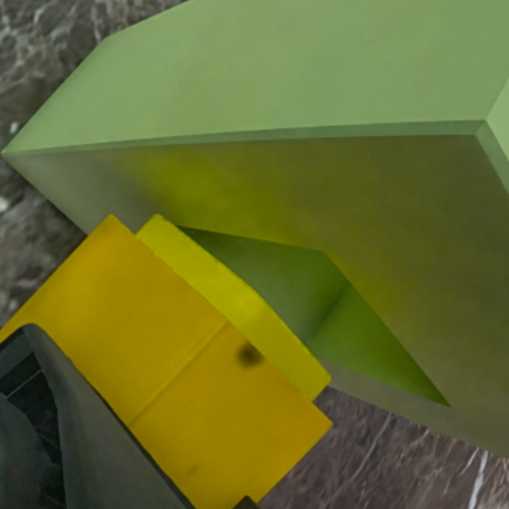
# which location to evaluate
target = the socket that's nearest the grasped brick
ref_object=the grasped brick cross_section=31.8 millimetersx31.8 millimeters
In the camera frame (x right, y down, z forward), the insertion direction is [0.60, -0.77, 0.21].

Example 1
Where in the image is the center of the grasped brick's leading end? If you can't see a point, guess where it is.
(245, 295)
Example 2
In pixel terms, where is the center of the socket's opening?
(309, 314)
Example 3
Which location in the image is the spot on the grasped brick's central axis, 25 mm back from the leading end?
(124, 421)
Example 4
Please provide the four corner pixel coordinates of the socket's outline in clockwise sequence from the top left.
(171, 224), (323, 251), (453, 408), (300, 351)
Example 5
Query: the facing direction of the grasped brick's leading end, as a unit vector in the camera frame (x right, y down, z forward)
[0.69, -0.72, 0.04]
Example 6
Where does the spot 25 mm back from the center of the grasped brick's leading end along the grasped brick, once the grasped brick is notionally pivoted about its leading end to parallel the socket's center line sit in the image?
(139, 437)
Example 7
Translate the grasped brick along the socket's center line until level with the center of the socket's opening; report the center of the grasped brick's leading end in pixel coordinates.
(262, 272)
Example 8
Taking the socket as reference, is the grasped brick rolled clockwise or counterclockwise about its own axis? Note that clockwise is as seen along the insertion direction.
clockwise
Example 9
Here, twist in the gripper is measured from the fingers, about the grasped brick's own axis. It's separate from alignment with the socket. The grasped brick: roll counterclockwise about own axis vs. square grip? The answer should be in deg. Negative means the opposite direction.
-13
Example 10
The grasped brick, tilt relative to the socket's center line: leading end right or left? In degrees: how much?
right, 8 deg
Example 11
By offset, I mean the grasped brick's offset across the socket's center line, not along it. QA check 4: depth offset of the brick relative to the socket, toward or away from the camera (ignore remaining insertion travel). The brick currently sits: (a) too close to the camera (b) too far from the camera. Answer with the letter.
a
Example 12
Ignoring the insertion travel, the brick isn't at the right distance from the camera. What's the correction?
Move it farther from the camera.
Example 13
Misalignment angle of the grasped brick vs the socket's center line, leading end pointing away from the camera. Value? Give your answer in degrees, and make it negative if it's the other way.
-9
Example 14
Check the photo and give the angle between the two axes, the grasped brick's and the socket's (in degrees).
12 deg
